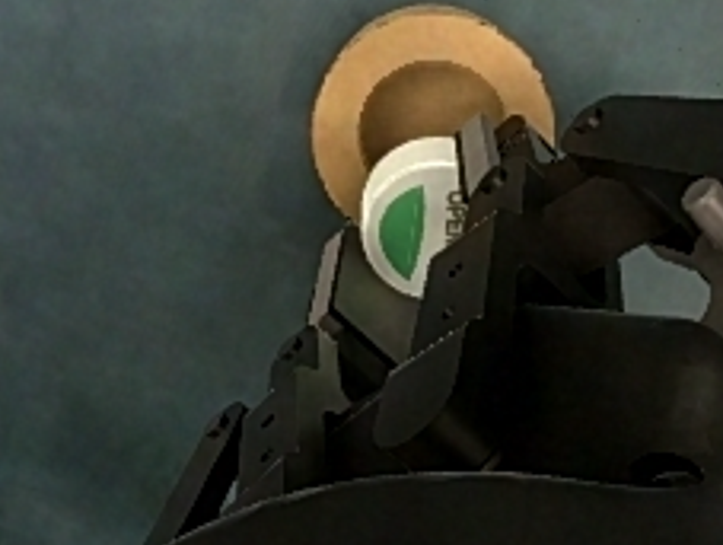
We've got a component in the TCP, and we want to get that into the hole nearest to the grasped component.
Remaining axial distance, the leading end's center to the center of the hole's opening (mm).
Hard to tell when looking along the axis: about 0 to 21 mm. A look from the side would help.
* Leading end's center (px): (436, 206)
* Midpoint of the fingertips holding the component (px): (436, 222)
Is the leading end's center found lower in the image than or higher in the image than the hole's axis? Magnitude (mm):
14 mm lower
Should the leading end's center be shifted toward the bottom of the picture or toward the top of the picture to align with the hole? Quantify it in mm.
14 mm up
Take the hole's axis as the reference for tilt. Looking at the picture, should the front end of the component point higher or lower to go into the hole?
lower
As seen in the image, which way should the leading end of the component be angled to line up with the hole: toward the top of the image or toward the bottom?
bottom
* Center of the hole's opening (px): (433, 135)
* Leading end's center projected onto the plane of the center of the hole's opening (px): (435, 201)
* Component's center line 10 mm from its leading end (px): (437, 226)
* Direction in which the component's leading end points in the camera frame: [-0.07, -0.39, 0.92]
